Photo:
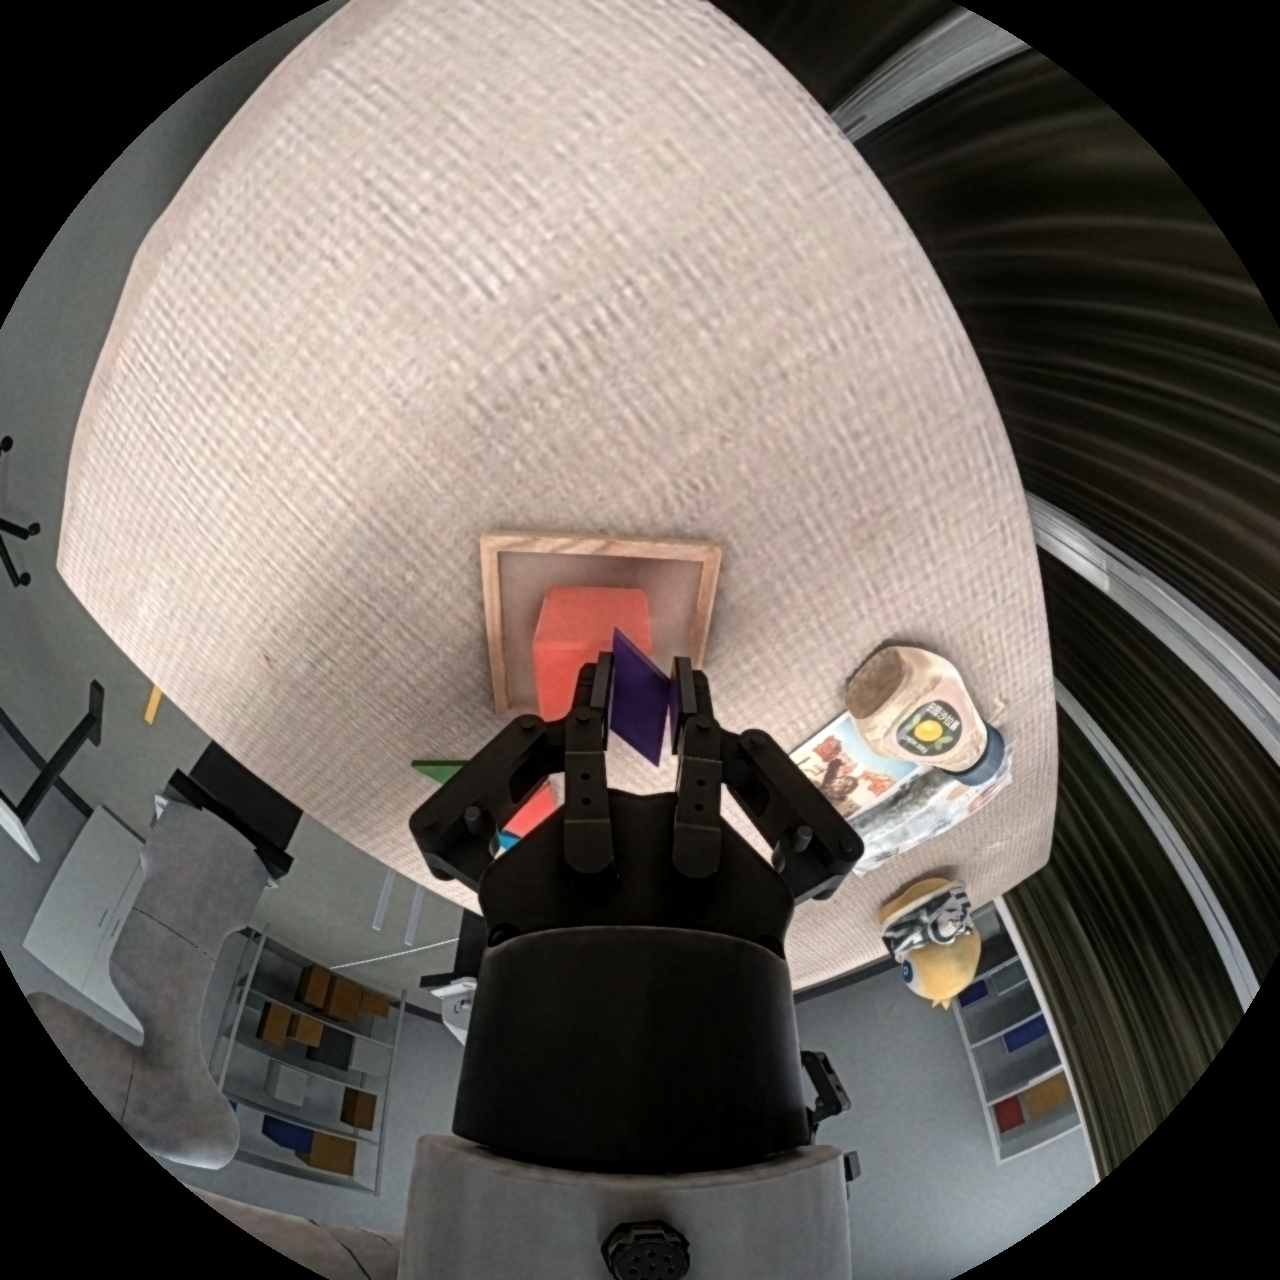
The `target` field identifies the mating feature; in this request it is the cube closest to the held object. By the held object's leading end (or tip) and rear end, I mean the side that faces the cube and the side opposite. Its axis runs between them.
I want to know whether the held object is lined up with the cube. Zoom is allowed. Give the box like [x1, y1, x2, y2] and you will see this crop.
[500, 500, 830, 830]
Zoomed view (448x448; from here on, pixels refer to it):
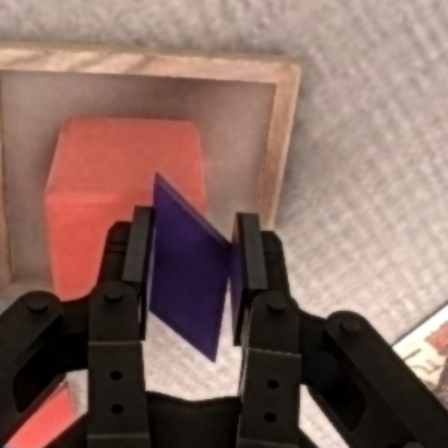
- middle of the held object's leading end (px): [188, 271]
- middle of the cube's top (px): [125, 260]
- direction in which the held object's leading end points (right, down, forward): [0.01, -0.55, 0.83]
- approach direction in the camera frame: [-0.04, -0.55, 0.83]
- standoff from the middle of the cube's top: 11 mm
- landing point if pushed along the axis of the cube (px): [187, 251]
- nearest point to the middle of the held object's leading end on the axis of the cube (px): [124, 280]
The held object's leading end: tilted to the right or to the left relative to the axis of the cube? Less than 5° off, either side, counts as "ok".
ok
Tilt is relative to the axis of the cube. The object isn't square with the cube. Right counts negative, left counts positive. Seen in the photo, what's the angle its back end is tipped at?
3°
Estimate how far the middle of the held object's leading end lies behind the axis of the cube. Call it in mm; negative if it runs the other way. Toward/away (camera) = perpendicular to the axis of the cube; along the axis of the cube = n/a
-4
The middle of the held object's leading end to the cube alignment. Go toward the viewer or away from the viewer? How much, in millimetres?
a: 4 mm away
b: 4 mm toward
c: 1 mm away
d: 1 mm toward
a
